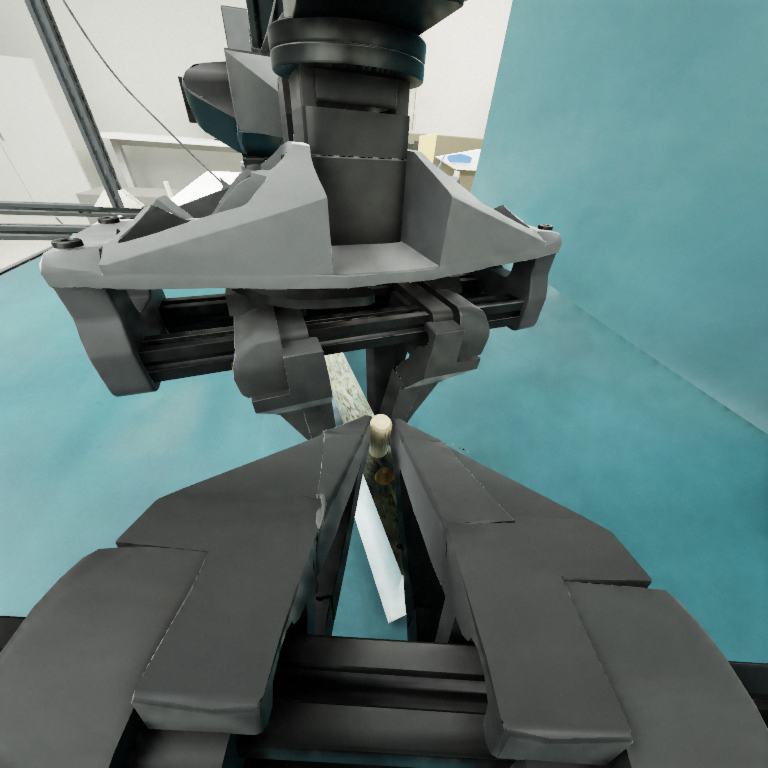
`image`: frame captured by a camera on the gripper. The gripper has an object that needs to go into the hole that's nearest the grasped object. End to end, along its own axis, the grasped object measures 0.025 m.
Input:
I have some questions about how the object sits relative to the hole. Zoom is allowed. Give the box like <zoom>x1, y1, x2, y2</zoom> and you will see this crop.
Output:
<zoom>300, 350, 450, 500</zoom>
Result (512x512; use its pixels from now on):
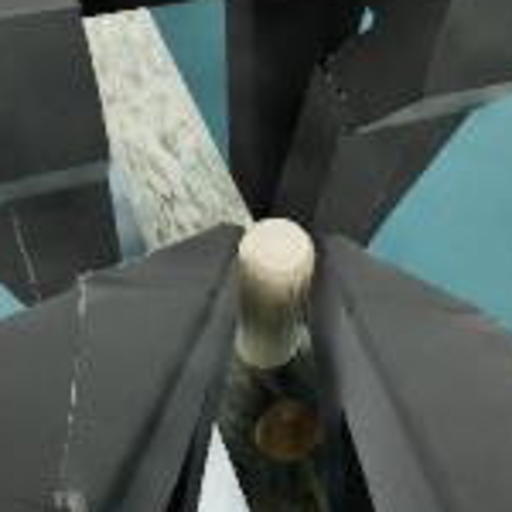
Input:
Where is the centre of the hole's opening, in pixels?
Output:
(288, 429)
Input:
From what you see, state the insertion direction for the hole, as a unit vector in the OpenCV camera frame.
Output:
[-0.07, 0.77, 0.63]
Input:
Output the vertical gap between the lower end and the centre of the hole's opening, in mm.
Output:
3.2 mm
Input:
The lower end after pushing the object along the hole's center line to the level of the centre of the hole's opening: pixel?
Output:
(264, 360)
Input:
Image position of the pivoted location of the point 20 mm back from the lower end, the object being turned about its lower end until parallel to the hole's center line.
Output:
(275, 228)
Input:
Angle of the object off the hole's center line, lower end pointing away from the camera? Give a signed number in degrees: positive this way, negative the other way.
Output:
14
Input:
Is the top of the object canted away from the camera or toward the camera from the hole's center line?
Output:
Toward
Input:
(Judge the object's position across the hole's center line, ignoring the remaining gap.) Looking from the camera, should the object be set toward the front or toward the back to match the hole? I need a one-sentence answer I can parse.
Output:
It should be set toward the front.
